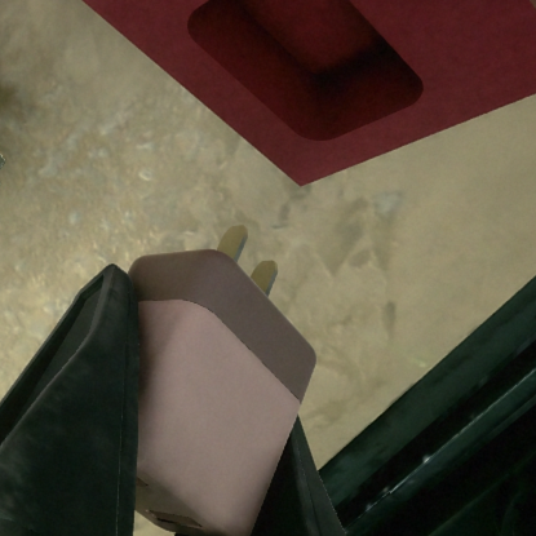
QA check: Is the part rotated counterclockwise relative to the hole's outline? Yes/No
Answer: No

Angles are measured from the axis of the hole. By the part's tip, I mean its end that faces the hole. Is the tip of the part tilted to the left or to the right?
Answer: The tip is tilted to the right.

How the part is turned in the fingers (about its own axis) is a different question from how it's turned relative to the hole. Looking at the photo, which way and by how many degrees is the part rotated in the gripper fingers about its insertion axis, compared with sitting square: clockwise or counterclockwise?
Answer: clockwise, 12°

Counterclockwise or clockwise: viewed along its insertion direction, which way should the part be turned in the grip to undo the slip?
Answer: It should be turned counterclockwise in the grip.

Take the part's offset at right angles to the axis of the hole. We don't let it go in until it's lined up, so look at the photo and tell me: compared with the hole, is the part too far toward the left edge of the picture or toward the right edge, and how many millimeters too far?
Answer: Toward the left edge, 4 mm

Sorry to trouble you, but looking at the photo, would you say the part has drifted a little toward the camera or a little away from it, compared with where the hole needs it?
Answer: away
